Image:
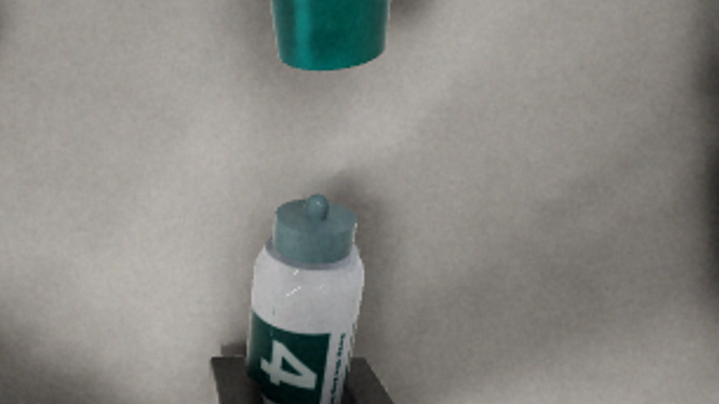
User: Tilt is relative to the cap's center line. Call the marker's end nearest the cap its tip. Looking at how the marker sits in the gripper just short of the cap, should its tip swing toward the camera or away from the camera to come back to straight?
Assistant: Its tip should swing 5° toward the camera.

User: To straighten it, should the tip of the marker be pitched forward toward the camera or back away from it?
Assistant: The tip should be pitched forward toward the camera.

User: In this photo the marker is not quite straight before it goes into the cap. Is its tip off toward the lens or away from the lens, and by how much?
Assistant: Away from the lens, 5°

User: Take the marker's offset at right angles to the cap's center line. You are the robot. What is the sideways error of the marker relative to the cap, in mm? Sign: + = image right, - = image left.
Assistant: -2.4 mm

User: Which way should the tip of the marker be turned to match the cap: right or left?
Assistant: Left

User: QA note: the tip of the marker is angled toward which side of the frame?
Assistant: Right
